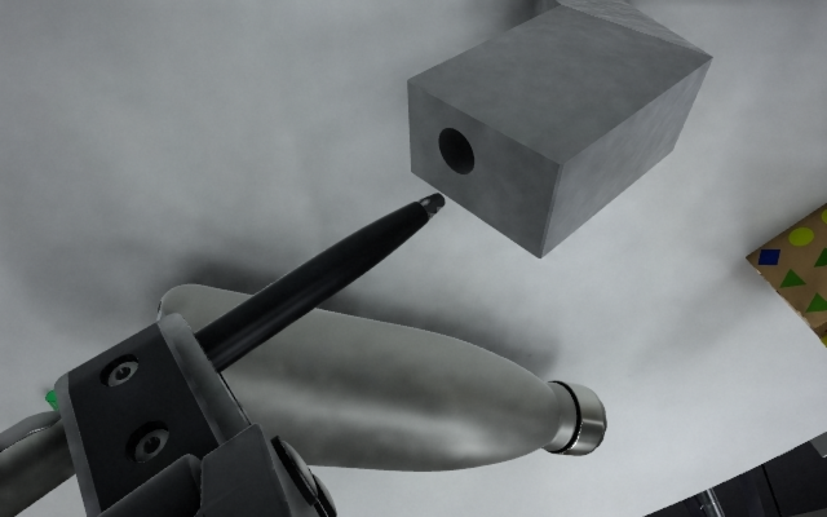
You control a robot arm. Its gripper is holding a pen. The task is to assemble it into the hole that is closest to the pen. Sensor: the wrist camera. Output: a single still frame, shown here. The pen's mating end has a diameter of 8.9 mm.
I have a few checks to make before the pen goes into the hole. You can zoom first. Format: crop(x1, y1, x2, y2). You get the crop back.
crop(370, 110, 570, 310)
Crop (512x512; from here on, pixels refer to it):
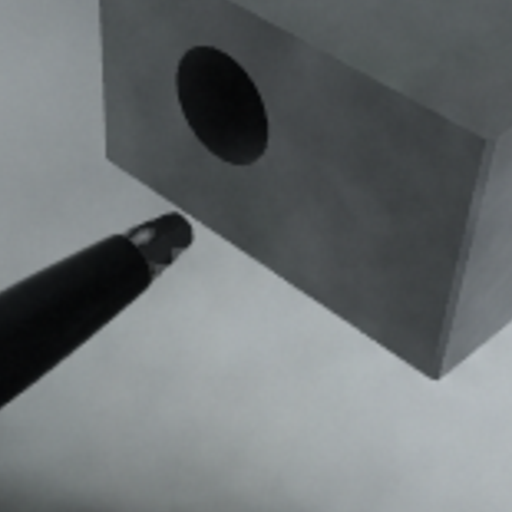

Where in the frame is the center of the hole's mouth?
[221, 107]

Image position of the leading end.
[183, 226]

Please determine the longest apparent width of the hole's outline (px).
130

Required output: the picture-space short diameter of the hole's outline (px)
76

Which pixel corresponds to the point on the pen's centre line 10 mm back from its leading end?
[102, 279]

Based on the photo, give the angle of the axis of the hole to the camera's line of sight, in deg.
54

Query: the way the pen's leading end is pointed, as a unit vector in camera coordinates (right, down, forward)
[0.74, -0.52, 0.42]

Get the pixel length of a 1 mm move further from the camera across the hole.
6.3

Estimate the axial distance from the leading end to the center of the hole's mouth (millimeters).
10.9

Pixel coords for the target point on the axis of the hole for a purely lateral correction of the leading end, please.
[137, 157]

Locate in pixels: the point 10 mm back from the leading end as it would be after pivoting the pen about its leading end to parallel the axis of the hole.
[102, 278]

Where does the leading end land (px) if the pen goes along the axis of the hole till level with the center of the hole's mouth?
[265, 173]

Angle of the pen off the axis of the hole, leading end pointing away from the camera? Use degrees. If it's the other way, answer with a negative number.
-1

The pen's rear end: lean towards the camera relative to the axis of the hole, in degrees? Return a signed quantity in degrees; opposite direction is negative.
-1

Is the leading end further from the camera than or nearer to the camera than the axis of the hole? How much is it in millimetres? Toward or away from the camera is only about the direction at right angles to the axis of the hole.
0.6 mm nearer
